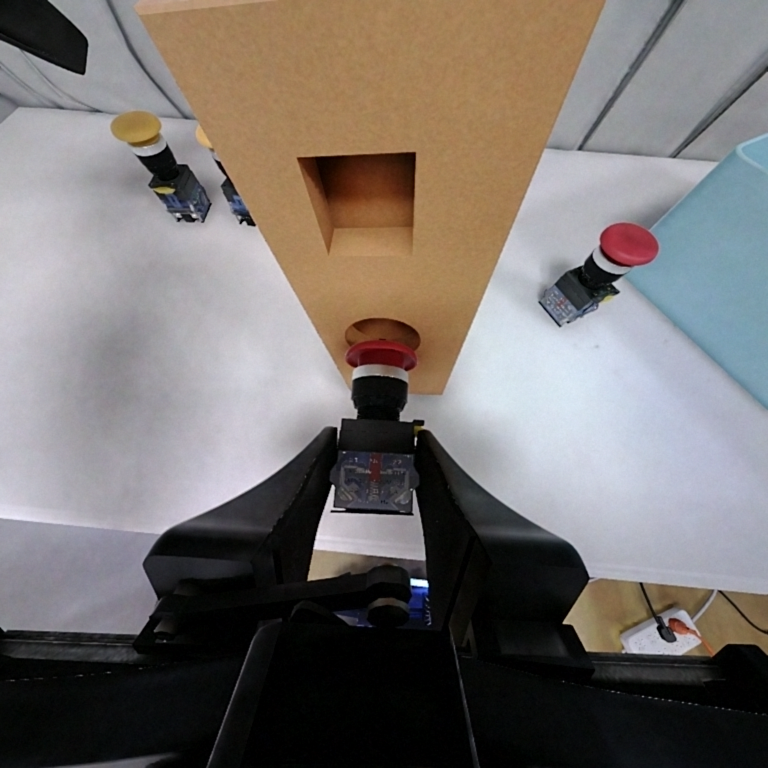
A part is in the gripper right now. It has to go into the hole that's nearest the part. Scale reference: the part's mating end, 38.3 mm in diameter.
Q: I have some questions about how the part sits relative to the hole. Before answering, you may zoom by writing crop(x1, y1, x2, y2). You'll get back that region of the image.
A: crop(250, 250, 590, 590)
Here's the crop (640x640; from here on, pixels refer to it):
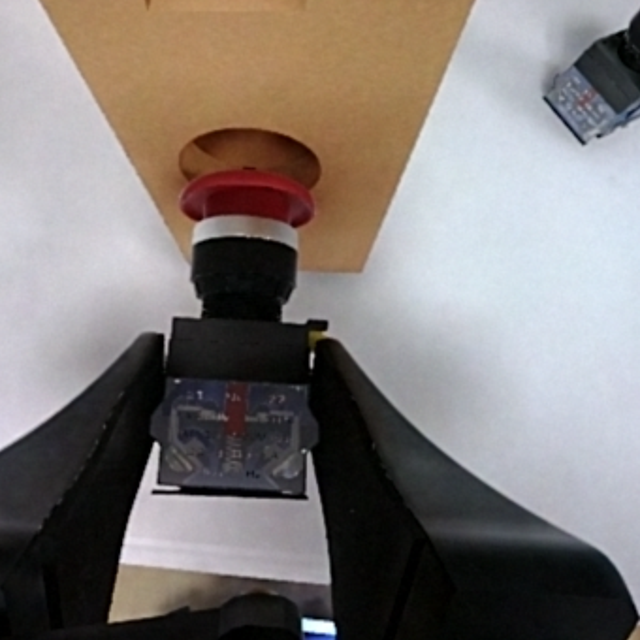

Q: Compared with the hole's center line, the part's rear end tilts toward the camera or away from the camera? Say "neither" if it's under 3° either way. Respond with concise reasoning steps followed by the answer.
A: If it were straight, the part would be seen about 62° from end-on
It's seen about 67° from end-on
Its rear end leans 67 - 62 = 5° away from the camera, so its leading end points toward the camera
=> away

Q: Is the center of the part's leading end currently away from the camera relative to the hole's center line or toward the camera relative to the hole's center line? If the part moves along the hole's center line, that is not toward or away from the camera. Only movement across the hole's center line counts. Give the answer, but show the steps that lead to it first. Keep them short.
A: Leading end at [248, 192], hole at [249, 170]
Gap along the axis ≈ 3.9 mm
Pushed straight in, it lands at [249, 180]
Its miss has a component of 9.5 px away from the camera
Scale that way ≈ 1.82 px/mm
Offset = 9.5 / 1.82 = 5.2 mm
=> away

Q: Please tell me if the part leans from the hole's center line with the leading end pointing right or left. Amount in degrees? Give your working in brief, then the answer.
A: Leading end at [248, 192]
50 mm back along its center line: [237, 374]
If it were straight, that would be at [233, 372]
The difference has a component of 4.3 px right
At about 4.0 px/mm, that's 4.3 / 4.0 = 1.1 mm
Its rear end leans asin(1.1 / 50) = 1° that way, so its leading end points left
=> left, 1°
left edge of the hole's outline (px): [178, 164]
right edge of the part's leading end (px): [309, 196]
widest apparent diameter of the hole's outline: 144 px
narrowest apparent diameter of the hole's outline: 76 px
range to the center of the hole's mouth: 13.5 cm
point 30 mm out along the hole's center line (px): [241, 273]
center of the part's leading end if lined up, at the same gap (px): [248, 183]
